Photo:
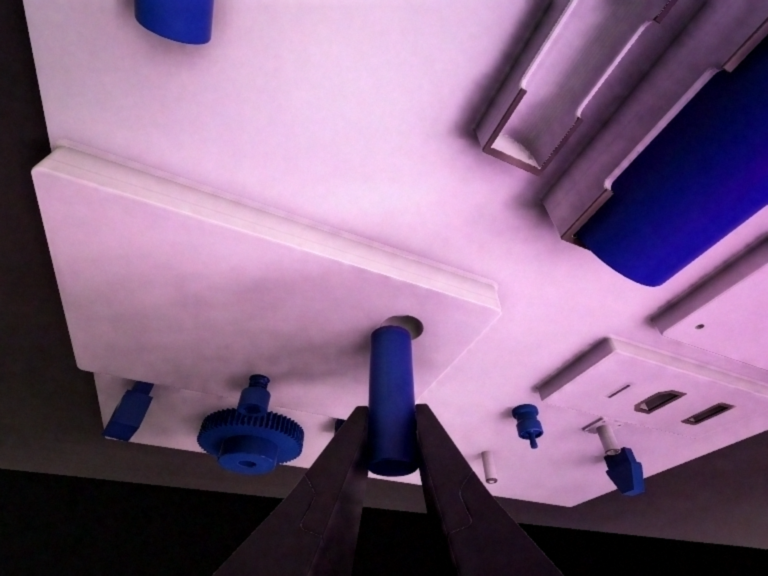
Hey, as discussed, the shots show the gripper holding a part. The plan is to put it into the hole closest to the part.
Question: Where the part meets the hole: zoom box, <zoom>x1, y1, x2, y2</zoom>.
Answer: <zoom>260, 290, 460, 490</zoom>
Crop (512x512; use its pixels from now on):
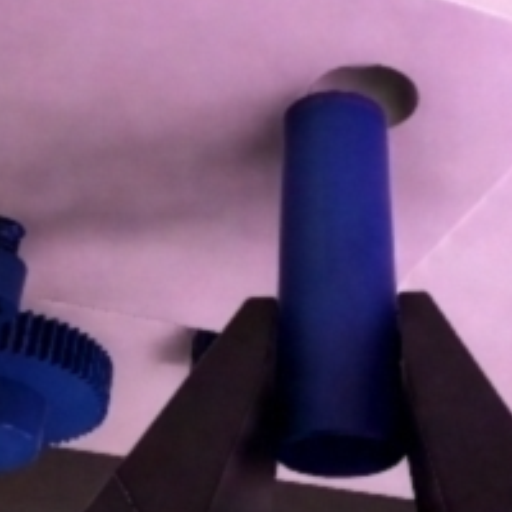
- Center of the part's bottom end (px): [334, 119]
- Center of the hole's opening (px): [362, 100]
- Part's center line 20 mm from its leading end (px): [336, 237]
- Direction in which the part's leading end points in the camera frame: [0.00, -0.73, 0.68]
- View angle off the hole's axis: 52°
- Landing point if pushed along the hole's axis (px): [334, 114]
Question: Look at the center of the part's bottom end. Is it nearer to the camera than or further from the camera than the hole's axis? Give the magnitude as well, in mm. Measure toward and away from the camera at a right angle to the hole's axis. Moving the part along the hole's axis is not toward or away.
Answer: 3.3 mm further
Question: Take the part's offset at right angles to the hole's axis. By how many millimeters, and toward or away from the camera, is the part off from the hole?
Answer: 3.3 mm away from the camera.
